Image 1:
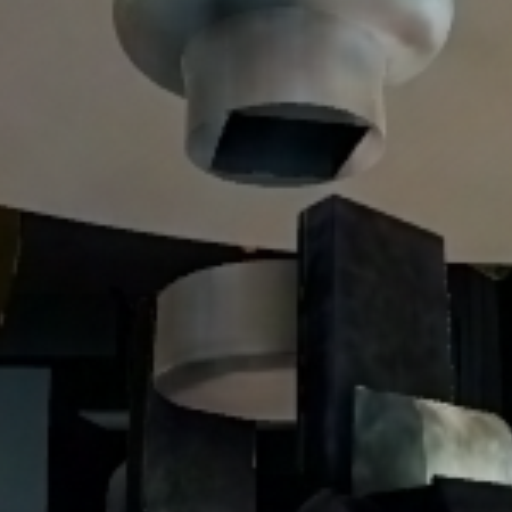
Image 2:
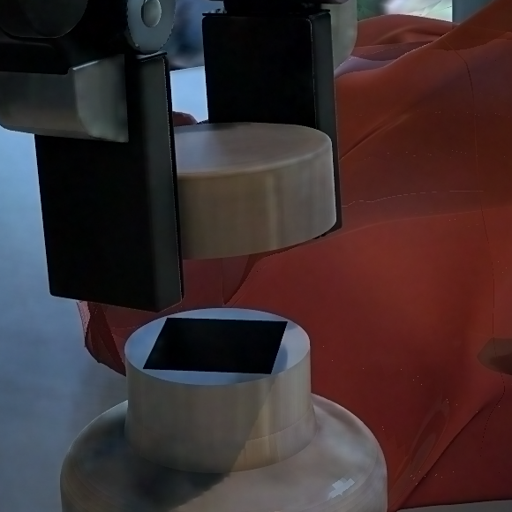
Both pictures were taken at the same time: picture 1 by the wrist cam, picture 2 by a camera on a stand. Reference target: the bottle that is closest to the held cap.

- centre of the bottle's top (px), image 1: (285, 149)
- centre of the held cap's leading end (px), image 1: (285, 311)
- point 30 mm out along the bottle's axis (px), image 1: (288, 341)
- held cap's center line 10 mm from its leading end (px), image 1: (284, 374)
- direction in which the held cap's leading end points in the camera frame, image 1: [0.02, -0.95, 0.31]
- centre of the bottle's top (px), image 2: (216, 344)
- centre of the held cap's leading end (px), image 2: (211, 226)
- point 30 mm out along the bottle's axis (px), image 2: (209, 174)
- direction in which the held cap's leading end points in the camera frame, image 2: [0.09, 0.97, 0.24]
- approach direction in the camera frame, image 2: [0.06, 0.94, 0.35]
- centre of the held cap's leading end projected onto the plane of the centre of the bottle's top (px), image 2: (217, 363)
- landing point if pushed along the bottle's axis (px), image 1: (283, 168)
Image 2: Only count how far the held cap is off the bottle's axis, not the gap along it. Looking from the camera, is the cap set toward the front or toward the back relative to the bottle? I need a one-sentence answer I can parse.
It is set toward the front.
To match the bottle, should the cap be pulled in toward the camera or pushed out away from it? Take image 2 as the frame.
Pushed out
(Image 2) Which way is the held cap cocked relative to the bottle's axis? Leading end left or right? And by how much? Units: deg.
right, 1.9°
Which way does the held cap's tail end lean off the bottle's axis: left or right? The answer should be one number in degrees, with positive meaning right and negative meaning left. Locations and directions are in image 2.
-1.9
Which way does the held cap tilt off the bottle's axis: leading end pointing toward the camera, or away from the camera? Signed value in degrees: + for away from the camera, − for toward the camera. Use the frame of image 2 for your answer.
-6.4
